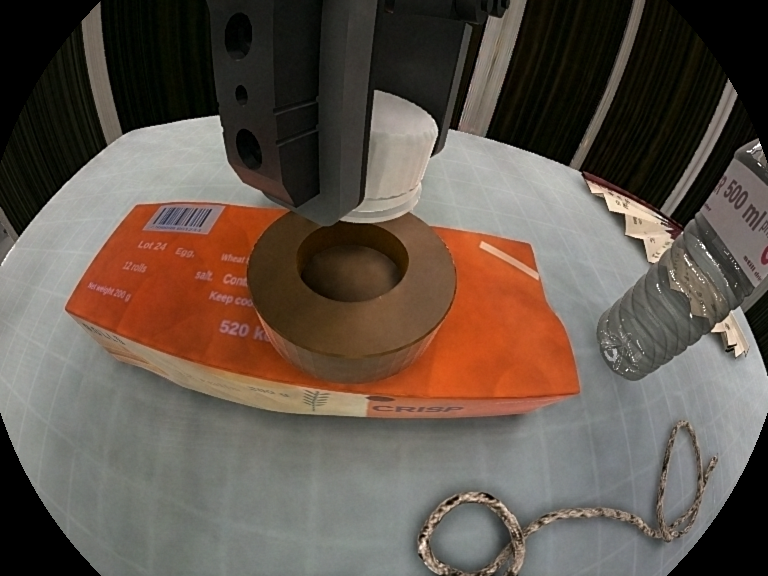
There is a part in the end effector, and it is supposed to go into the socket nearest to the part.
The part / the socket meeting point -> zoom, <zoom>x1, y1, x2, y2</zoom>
<zoom>180, 60, 490, 370</zoom>
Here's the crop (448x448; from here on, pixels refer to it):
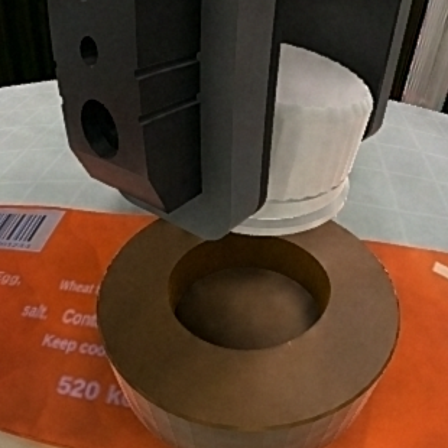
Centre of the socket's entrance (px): (250, 283)
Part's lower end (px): (256, 172)
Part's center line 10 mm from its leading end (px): (268, 119)
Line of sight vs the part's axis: 56°
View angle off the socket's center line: 44°
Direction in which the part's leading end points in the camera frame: [-0.25, 0.54, 0.80]
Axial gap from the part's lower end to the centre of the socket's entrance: 26.3 mm
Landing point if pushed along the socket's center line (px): (247, 283)
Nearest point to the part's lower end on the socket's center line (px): (259, 172)
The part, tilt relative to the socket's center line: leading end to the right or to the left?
Left
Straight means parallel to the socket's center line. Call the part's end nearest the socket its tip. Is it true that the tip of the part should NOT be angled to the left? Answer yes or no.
yes
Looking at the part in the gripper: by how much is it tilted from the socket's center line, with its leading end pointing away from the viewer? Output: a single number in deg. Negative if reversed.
4
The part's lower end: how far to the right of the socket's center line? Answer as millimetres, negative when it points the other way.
-0.6
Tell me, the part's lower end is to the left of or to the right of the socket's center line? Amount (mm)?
Left, 0.6 mm
